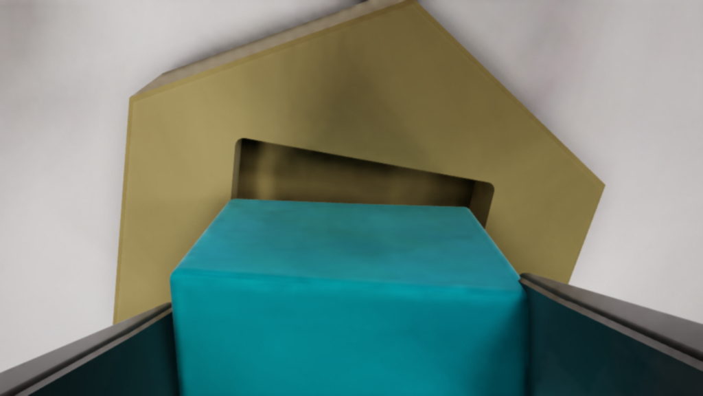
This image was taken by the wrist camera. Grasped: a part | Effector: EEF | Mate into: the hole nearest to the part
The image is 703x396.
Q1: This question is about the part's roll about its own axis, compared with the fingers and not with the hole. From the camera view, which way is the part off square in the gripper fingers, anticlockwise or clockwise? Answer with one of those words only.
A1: clockwise
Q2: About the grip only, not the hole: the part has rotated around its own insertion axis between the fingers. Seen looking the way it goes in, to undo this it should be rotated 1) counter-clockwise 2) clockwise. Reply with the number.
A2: 1
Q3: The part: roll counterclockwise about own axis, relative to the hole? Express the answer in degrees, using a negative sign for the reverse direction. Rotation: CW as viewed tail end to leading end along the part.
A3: +8
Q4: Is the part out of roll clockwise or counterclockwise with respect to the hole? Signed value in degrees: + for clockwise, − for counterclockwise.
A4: -8
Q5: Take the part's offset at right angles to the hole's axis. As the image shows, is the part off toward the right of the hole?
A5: No
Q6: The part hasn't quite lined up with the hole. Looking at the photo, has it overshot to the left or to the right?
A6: It has overshot to the left.
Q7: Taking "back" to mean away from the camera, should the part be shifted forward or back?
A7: forward
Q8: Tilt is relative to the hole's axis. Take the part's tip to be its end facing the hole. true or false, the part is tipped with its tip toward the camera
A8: false
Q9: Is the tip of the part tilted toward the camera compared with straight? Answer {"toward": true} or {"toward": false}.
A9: {"toward": false}
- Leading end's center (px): [350, 302]
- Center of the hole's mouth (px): [351, 268]
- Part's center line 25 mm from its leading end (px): [356, 372]
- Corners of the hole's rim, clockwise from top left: [238, 137], [506, 185], [445, 377], [208, 345]
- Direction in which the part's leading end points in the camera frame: [-0.04, -0.25, 0.97]
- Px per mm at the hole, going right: 5.2
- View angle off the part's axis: 24°
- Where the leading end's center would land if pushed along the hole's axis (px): [348, 289]
